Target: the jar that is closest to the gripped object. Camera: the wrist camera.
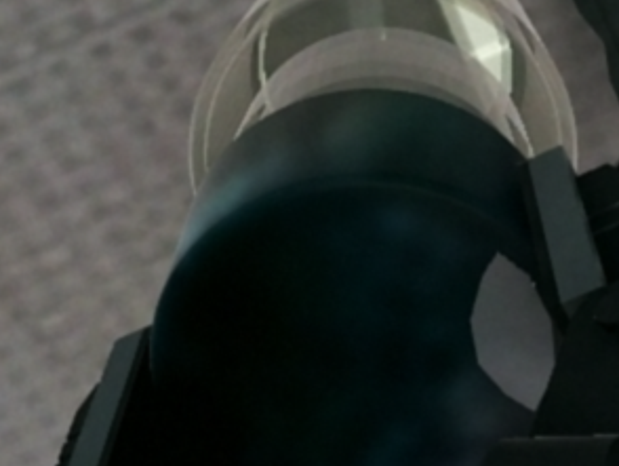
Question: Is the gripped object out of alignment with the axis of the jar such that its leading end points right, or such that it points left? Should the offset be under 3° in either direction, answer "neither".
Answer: neither

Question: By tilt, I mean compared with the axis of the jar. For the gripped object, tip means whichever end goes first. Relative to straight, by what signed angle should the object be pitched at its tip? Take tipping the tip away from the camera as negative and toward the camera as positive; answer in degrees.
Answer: -9.0°

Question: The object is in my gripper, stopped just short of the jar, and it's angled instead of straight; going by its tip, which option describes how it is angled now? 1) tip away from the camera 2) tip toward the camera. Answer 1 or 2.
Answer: 2

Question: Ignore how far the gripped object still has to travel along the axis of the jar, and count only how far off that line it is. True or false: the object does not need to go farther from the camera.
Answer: True

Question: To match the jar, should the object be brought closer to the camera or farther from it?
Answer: Closer

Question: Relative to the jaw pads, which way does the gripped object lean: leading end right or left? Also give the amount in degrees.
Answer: 0.3° left

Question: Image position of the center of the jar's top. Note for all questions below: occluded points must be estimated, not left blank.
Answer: x=380, y=224

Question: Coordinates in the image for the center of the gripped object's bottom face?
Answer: x=373, y=258

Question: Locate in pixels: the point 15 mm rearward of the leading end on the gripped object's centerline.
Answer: x=371, y=313

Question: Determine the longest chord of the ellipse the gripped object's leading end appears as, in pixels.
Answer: 373

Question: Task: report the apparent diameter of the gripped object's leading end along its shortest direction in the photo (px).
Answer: 318

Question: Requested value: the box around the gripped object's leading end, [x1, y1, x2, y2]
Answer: [185, 88, 558, 406]

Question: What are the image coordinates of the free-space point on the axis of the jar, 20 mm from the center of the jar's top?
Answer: x=377, y=275

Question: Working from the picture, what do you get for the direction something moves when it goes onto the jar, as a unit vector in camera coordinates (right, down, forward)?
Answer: [-0.04, -0.25, 0.97]

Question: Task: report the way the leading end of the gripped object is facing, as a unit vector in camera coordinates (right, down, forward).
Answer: [-0.04, -0.40, 0.92]

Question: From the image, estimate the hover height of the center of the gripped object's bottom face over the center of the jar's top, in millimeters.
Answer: 6.0

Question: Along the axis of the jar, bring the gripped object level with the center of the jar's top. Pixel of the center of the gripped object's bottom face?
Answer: x=374, y=243
